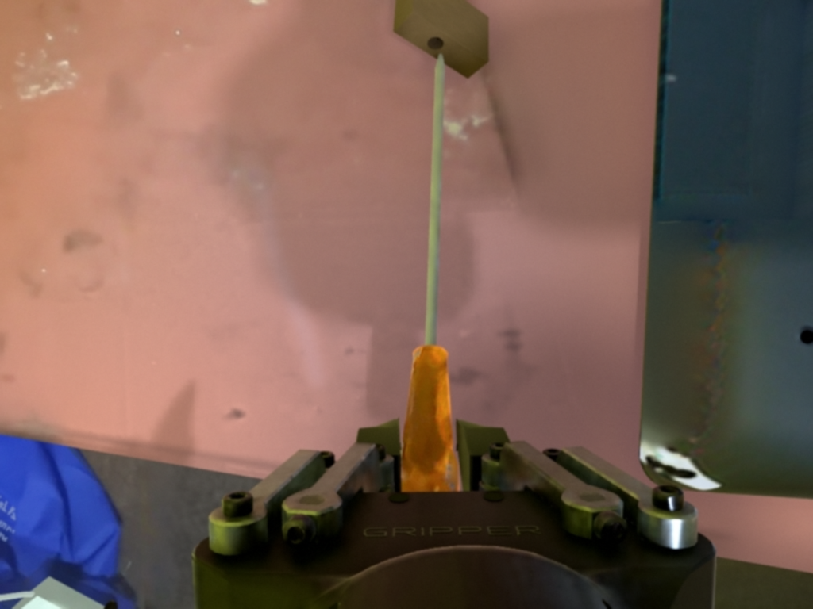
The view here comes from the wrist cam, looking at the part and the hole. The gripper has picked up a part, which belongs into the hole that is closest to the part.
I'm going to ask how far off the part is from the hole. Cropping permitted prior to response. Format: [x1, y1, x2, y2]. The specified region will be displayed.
[390, 10, 490, 110]
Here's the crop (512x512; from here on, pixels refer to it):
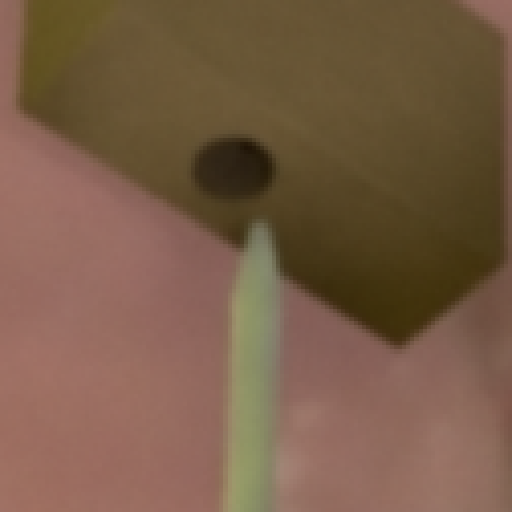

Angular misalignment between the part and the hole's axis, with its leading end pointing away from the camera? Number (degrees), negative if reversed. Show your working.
Leading end at (259, 228)
20 mm back along its center line: (253, 412)
If it were straight, that would be at (253, 408)
The difference has a component of 4.8 px further from the camera
At about 8.35 px/mm, that's 4.8 / 8.35 = 0.6 mm
Its tail end leans asin(0.6 / 20) = 2° that way, so its leading end points nearer to the camera
So: -2

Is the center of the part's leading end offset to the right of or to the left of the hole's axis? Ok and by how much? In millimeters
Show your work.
Leading end at (259, 228), hole at (233, 169)
Gap along the axis ≈ 8.4 mm
Pushed straight in, it lands at (262, 156)
Its miss has a component of 28.3 px to the right
Scale that way ≈ 11.33 px/mm
Offset = 28.3 / 11.33 = 2.5 mm
So: right, 2.5 mm

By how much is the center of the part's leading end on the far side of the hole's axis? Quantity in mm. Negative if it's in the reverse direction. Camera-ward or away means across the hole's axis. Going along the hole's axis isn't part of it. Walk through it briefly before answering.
Leading end at (259, 228), hole at (233, 169)
Gap along the axis ≈ 8.4 mm
Pushed straight in, it lands at (262, 156)
Its miss has a component of 14.3 px nearer to the camera
Scale that way ≈ 8.78 px/mm
Offset = 14.3 / 8.78 = 1.6 mm
So: -1.6
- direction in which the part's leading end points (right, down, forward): [0.05, -0.93, 0.38]
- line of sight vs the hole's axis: 44°
